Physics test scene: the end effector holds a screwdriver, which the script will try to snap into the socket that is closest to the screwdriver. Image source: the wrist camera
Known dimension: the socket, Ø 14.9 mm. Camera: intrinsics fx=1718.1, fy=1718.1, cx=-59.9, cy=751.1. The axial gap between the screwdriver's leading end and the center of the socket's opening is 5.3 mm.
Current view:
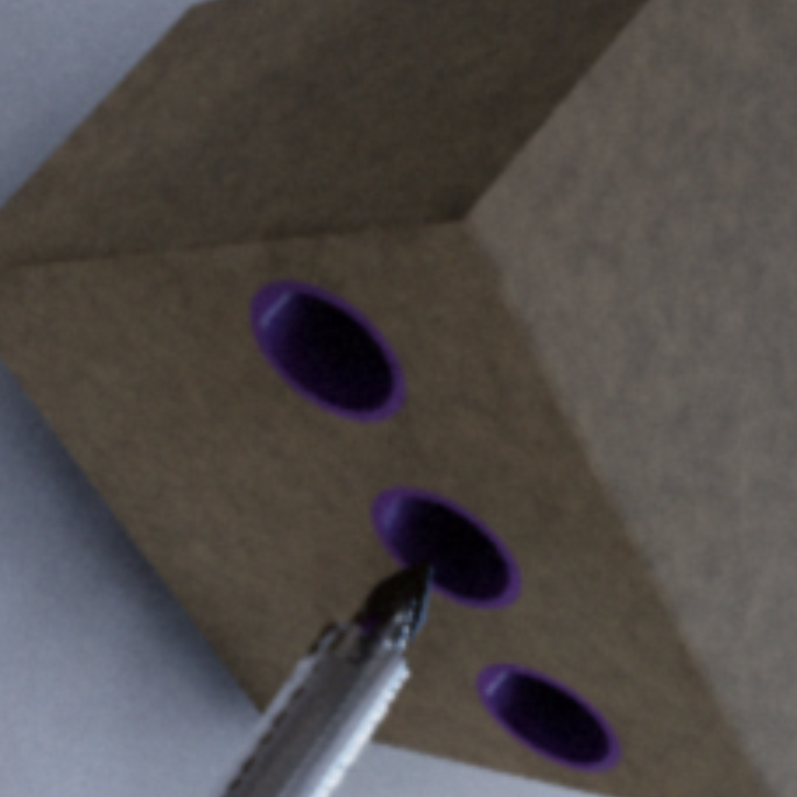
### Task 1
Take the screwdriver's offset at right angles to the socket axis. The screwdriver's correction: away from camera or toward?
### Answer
Away from the camera.

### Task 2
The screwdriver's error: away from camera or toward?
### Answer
Toward the camera.

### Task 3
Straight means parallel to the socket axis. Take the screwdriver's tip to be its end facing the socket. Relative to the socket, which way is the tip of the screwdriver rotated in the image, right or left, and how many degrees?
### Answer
Left, 4 degrees

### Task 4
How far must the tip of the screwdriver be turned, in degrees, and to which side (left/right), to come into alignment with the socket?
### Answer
4 degrees, right
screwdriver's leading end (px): (427, 562)
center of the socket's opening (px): (444, 549)
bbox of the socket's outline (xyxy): [382, 496, 509, 600]
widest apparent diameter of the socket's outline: 147 px
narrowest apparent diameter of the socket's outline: 73 px
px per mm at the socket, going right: 9.9
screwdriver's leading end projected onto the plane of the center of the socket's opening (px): (458, 524)
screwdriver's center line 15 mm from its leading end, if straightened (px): (340, 673)
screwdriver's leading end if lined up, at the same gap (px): (415, 586)
